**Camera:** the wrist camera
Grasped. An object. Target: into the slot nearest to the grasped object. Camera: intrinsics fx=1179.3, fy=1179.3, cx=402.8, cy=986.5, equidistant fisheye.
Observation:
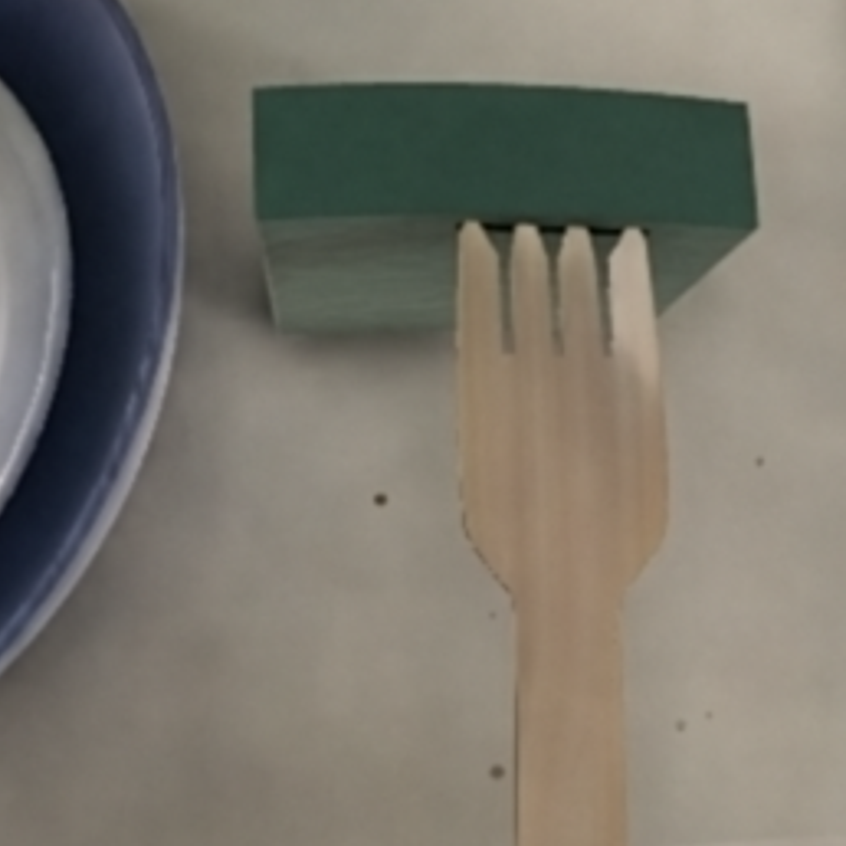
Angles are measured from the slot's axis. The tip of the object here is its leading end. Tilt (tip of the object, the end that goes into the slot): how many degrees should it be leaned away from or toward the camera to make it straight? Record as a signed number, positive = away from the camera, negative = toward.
-3°
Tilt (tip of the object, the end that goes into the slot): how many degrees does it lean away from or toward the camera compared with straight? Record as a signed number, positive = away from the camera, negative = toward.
3°
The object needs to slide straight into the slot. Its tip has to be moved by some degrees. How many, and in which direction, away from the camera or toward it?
3 degrees, toward the camera.
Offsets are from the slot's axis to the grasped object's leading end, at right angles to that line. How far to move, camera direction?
6.7 mm away from the camera.
